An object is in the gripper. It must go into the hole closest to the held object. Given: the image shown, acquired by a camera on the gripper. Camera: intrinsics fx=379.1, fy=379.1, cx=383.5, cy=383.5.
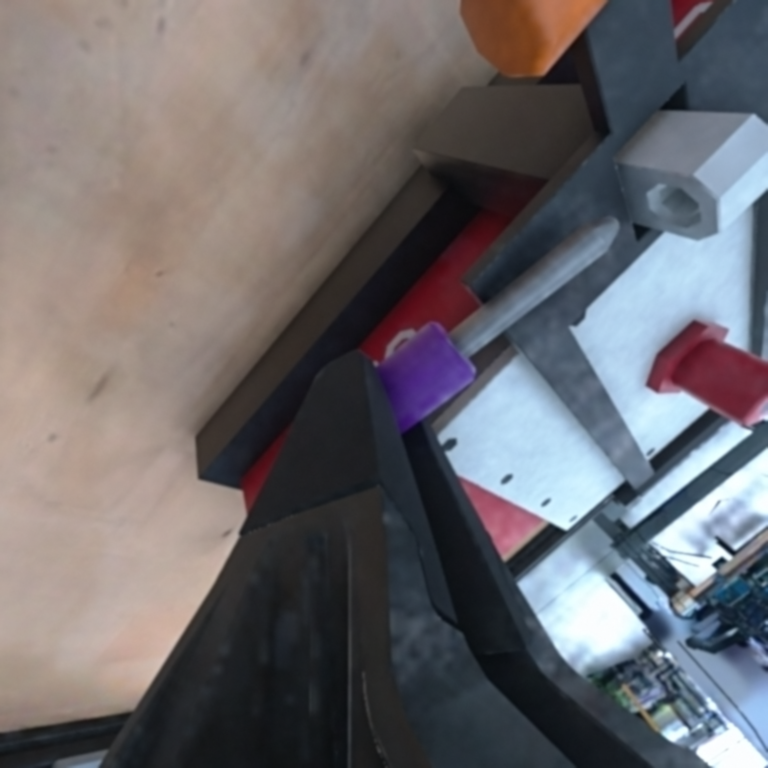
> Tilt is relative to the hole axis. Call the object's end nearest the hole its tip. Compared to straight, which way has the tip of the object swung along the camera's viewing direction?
Toward the camera
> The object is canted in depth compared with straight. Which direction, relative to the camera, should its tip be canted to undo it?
Away from the camera
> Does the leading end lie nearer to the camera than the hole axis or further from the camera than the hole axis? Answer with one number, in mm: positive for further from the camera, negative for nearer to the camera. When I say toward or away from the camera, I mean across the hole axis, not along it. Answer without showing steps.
-6.6
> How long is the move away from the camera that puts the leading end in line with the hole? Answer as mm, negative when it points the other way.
6.6
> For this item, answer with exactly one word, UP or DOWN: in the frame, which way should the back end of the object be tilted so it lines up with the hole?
DOWN
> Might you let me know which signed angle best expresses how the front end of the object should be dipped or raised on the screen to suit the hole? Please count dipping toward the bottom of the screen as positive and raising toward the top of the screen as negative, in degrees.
-8°
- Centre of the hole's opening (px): [673, 206]
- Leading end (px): [614, 222]
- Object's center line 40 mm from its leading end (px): [433, 364]
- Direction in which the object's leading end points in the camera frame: [0.75, -0.60, -0.29]
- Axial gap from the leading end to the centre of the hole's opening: 10.9 mm
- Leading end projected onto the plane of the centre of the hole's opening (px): [666, 169]
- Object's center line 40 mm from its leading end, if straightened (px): [451, 387]
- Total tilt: 10°
